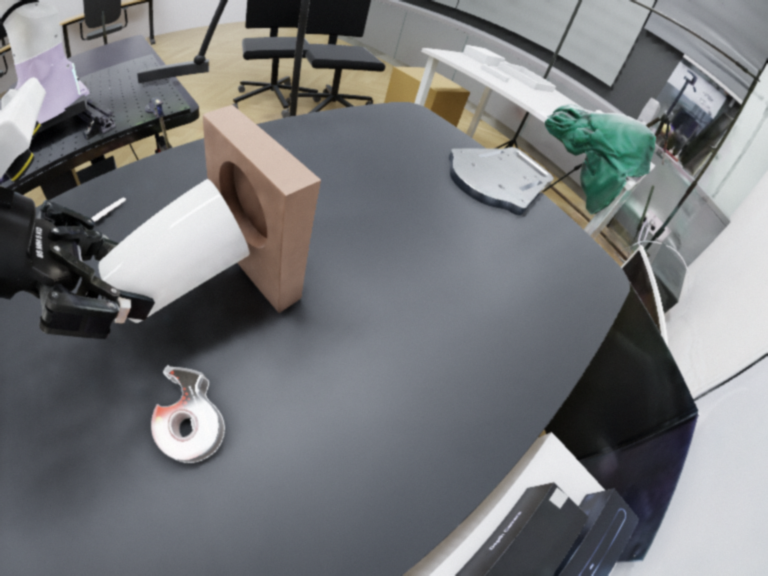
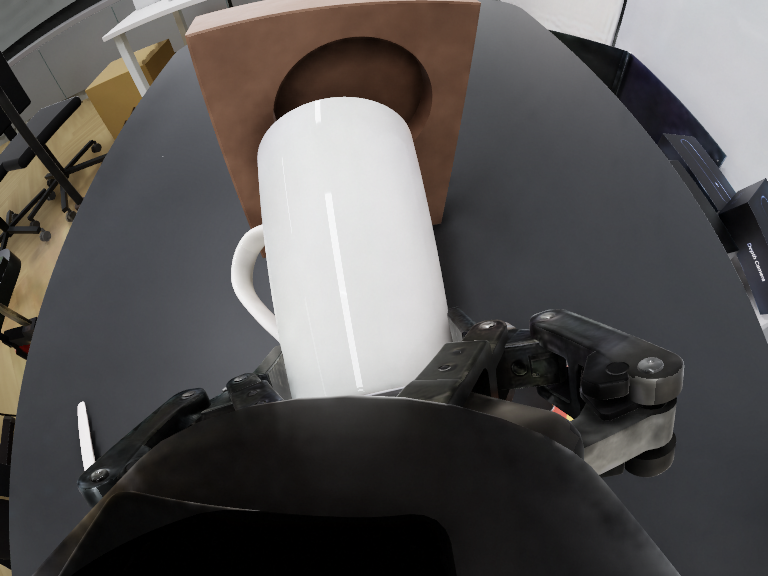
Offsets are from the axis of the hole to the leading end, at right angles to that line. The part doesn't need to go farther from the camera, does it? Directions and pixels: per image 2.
No, it doesn't.
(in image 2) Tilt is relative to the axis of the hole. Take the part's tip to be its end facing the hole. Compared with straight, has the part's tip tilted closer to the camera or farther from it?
Closer to the camera.
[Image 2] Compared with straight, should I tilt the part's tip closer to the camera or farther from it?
Farther from the camera.
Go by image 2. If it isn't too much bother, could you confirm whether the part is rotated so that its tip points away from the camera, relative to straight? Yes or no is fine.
No
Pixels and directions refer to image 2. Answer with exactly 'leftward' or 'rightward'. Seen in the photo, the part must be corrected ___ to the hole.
rightward
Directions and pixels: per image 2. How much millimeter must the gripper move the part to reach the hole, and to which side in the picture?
17.3 mm to the right
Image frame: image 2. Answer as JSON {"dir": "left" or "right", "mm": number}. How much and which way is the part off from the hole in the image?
{"dir": "left", "mm": 17.3}
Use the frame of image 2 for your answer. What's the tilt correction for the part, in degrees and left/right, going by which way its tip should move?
5.3° left
